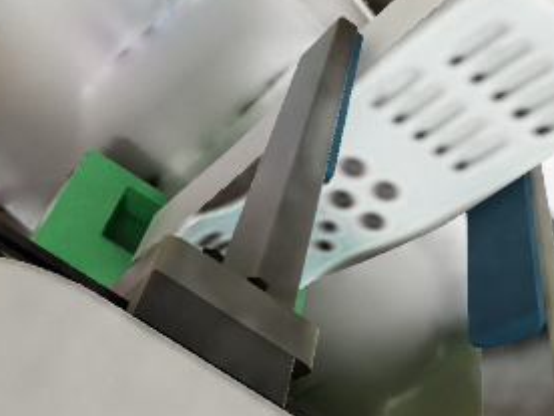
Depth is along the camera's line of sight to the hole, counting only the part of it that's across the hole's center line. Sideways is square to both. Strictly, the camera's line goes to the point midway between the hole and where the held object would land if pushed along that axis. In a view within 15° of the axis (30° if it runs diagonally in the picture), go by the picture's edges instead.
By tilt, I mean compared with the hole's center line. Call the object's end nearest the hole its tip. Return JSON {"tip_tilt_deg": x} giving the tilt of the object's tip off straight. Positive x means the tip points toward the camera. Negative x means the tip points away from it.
{"tip_tilt_deg": 2}
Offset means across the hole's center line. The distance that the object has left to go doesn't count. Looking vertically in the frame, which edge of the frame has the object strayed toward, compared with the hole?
The bottom edge
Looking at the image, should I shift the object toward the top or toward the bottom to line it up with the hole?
Shift it toward the top of the image.
